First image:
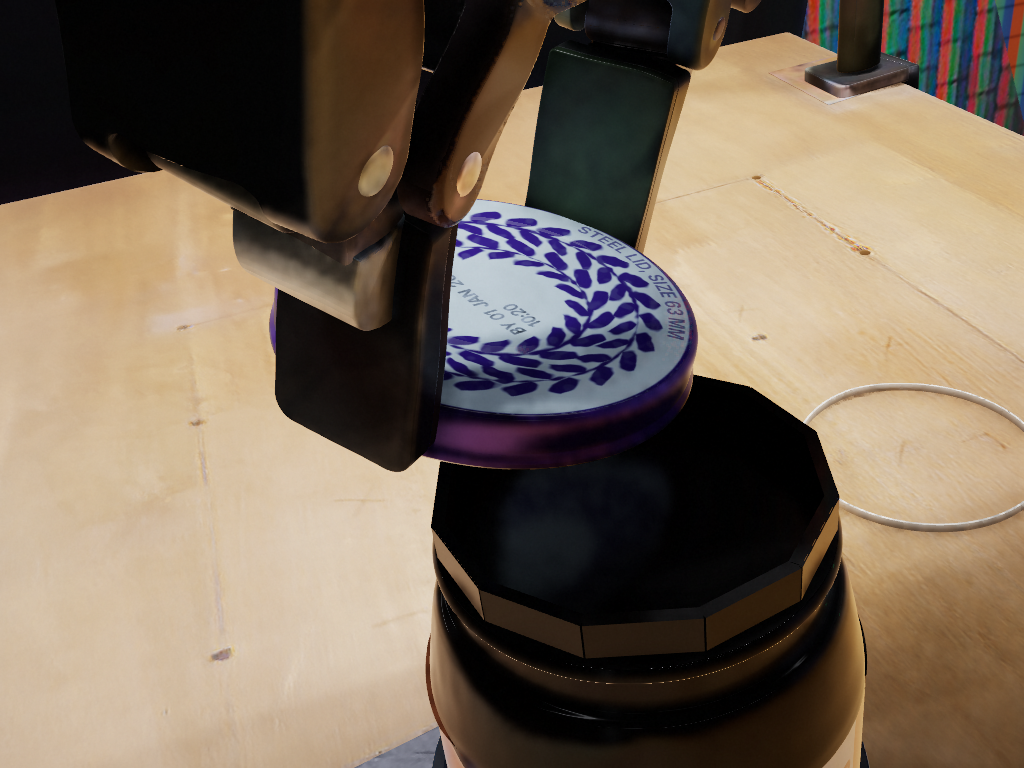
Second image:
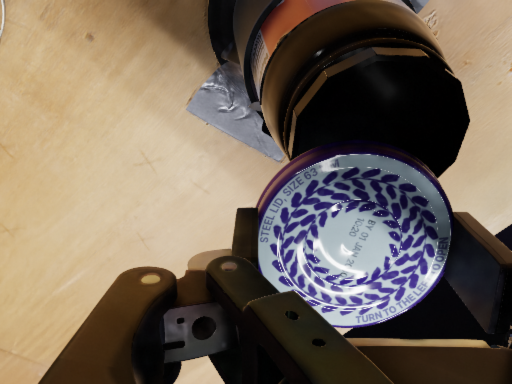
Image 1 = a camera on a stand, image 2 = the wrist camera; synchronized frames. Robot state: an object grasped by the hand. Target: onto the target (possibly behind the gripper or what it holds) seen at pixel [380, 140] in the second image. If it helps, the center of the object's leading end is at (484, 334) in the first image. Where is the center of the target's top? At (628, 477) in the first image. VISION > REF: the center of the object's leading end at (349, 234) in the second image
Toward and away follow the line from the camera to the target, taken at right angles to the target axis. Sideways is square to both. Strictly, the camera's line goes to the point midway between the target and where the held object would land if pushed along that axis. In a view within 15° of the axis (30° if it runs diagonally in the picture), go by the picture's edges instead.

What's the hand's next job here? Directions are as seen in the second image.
Tilt the object's rear end 15° further from the camera, pivoting on its leading end. Shift the object 22 mm to the right and 20 mm nearer to the camera. Then guide it straight on.

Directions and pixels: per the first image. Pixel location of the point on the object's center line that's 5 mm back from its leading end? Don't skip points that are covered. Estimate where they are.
(488, 308)

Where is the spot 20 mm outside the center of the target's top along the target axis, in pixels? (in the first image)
(619, 363)

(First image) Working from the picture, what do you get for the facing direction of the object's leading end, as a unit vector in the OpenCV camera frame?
[-0.14, 0.81, 0.57]

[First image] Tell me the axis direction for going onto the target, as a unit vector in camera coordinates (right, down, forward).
[0.12, 0.83, 0.55]

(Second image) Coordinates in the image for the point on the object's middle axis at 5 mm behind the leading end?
(352, 241)

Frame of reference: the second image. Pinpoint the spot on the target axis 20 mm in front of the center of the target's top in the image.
(400, 174)

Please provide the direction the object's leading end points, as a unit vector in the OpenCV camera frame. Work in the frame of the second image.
[0.00, -0.38, 0.93]

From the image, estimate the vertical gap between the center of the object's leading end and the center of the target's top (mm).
14 mm

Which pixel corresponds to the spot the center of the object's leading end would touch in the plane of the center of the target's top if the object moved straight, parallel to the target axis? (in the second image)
(339, 209)

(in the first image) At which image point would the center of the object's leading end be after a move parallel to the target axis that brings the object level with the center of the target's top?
(495, 405)

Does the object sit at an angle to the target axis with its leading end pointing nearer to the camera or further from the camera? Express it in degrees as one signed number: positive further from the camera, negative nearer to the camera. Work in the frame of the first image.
2

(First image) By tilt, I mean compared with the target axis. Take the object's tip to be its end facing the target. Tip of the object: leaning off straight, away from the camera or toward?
Away

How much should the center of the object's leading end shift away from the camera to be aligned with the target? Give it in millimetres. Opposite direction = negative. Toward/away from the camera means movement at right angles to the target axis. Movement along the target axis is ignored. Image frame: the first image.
-23
